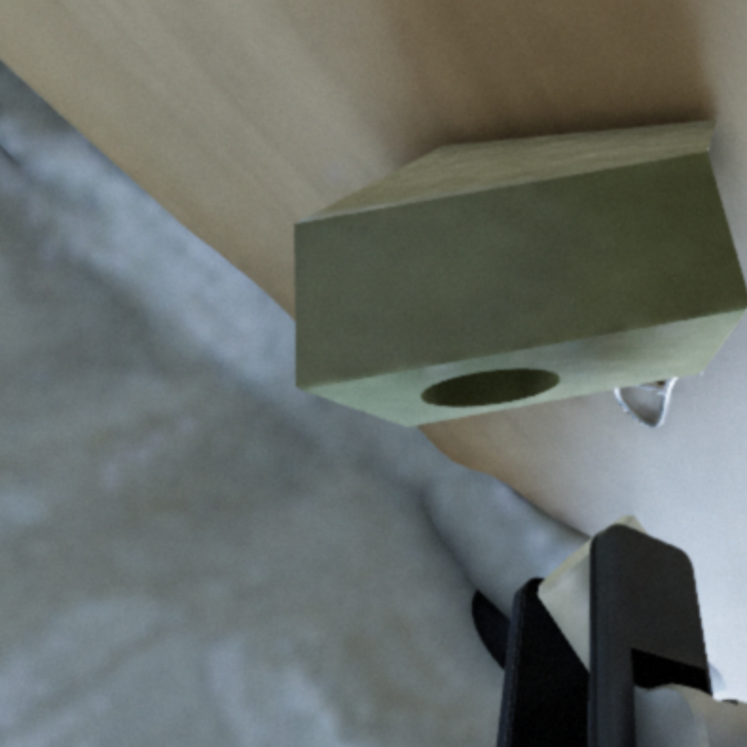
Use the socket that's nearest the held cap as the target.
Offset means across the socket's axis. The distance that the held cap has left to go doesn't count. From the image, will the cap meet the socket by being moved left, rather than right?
Yes
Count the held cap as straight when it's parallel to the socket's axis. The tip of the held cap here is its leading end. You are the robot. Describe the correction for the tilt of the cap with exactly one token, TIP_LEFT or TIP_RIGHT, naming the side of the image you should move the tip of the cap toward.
TIP_RIGHT
